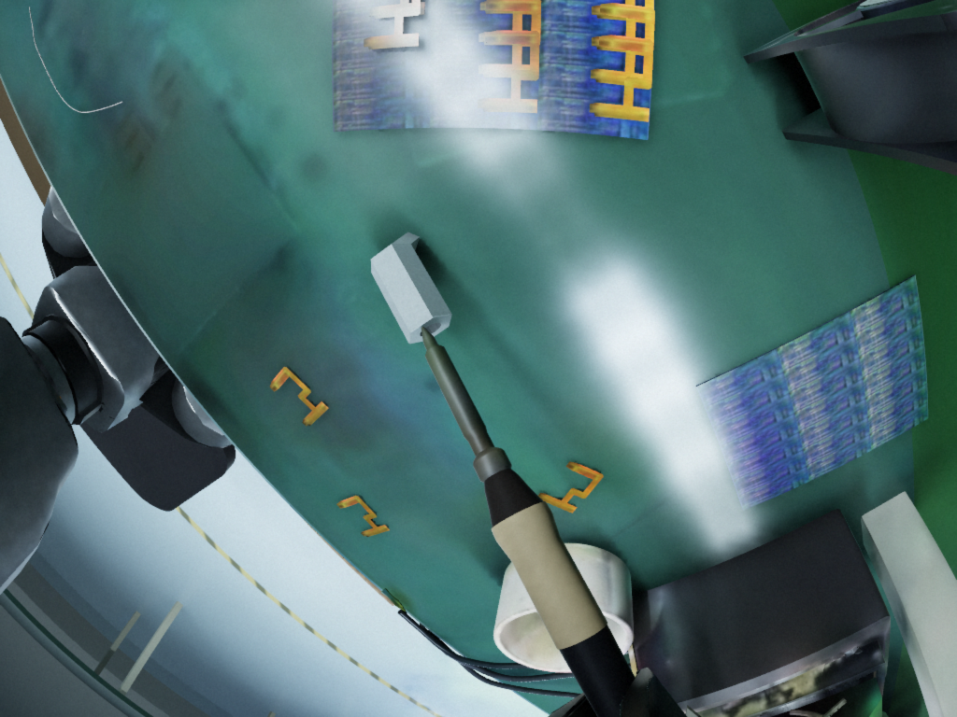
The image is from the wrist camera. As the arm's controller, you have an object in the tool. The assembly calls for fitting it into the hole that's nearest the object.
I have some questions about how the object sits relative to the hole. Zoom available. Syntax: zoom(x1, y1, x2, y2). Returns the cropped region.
zoom(370, 280, 470, 380)
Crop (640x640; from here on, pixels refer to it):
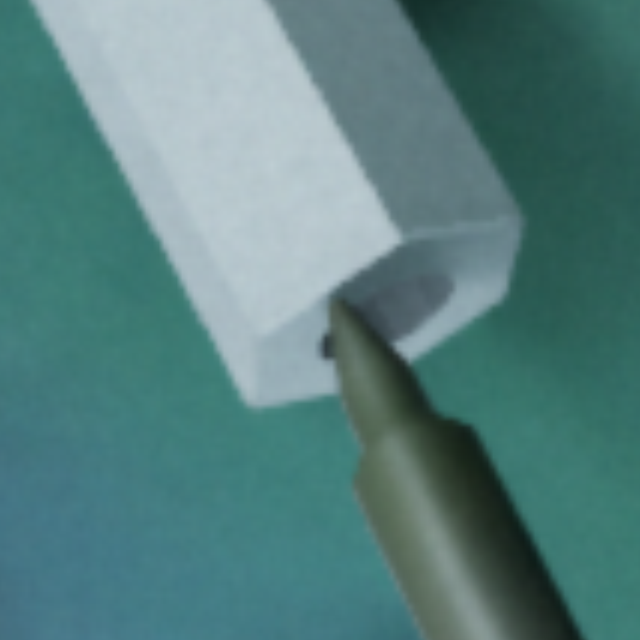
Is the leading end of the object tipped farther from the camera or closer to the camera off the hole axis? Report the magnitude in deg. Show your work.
If it were straight, the object would be seen about 69° from end-on
It's seen about 58° from end-on
Its rear end leans 69 - 58 = 11° closer to the camera, so its leading end points farther from the camera
Answer: 11 deg farther
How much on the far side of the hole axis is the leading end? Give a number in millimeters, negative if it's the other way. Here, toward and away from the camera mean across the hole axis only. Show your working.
Leading end at (336, 304), hole at (387, 317)
Gap along the axis ≈ 0.9 mm
Pushed straight in, it lands at (329, 292)
Its miss has a component of 50.5 px closer to the camera
Scale that way ≈ 5.85 px/mm
Offset = 50.5 / 5.85 = 8.6 mm
Answer: -8.6
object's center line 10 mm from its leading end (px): (402, 437)
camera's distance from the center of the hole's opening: 19.0 cm
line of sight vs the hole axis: 70 deg
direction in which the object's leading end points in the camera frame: [-0.43, -0.79, 0.43]
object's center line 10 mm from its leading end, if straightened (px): (414, 445)
